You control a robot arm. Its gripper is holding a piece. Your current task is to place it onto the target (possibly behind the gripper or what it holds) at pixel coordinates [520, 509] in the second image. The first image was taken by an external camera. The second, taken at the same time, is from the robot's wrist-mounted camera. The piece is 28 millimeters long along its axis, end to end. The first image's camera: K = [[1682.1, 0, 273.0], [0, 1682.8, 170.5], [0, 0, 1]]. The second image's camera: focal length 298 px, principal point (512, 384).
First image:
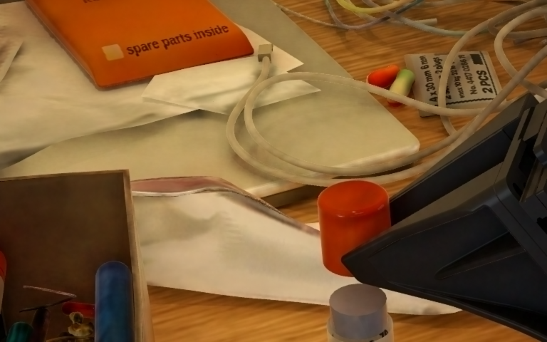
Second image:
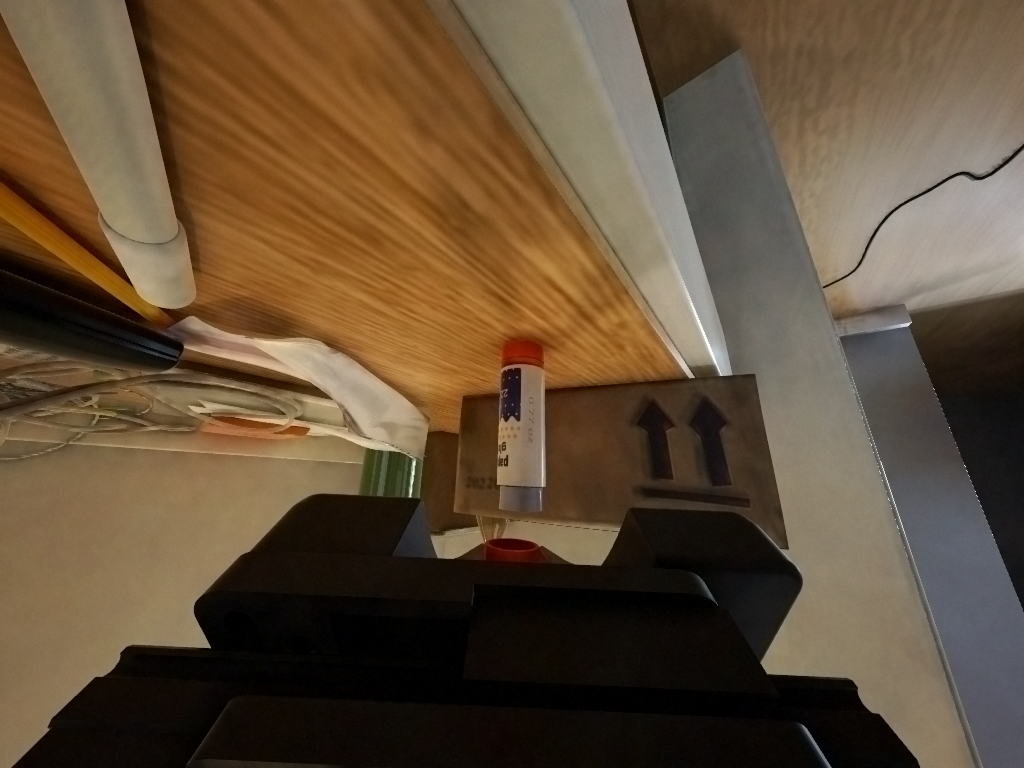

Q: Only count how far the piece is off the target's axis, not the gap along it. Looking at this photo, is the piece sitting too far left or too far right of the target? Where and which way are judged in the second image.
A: It's sitting too far left.

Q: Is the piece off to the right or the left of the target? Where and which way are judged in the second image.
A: It's off to the left.

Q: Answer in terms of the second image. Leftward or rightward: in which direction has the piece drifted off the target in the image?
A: Leftward
